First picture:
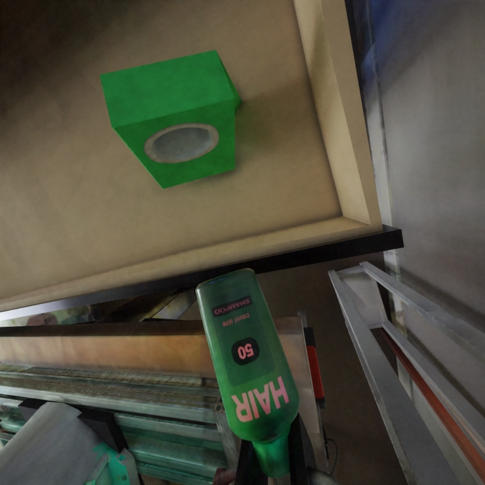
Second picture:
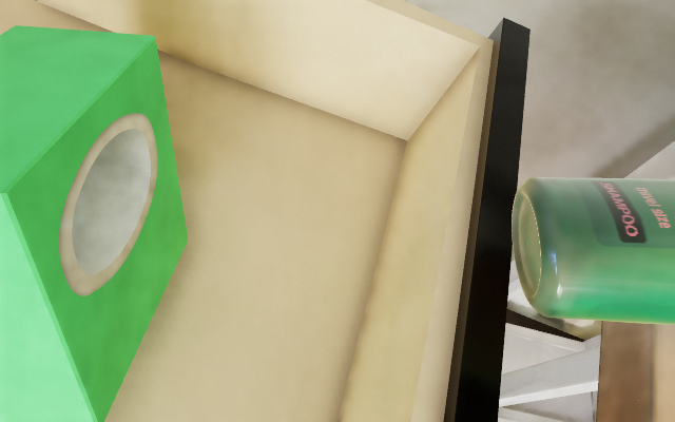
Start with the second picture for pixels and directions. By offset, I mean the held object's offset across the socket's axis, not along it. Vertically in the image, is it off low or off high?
Low
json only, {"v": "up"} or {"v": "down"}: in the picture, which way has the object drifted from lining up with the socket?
{"v": "down"}
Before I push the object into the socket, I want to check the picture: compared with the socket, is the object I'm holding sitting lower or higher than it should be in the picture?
lower
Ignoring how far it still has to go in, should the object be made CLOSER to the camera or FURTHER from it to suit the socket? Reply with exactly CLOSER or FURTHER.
CLOSER
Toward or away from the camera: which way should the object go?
Toward the camera
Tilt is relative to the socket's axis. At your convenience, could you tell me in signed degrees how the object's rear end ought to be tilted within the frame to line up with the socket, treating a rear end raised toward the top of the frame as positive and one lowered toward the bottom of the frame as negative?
-3°
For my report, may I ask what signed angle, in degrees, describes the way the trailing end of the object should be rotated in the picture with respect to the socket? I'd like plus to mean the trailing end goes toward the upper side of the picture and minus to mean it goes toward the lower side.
-3°
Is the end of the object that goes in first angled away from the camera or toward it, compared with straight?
away
